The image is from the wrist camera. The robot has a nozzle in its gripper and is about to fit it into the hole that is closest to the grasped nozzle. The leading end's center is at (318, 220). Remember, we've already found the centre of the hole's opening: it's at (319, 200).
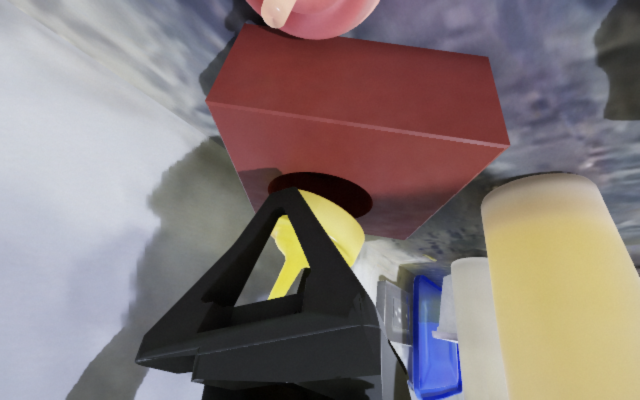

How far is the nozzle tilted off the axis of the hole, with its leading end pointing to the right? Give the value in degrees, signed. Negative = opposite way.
18
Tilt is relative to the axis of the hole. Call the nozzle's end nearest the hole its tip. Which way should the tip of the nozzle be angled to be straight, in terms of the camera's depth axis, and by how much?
Toward the camera, 3°
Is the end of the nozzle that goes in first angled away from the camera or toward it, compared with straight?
away
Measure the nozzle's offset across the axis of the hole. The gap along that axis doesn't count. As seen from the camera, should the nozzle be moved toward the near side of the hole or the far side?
near
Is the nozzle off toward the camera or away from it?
away
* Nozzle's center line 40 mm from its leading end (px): (282, 284)
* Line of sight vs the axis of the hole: 63°
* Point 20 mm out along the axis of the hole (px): (313, 233)
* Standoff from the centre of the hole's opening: 9.1 mm
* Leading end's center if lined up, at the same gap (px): (317, 214)
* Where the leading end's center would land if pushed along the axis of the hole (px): (320, 205)
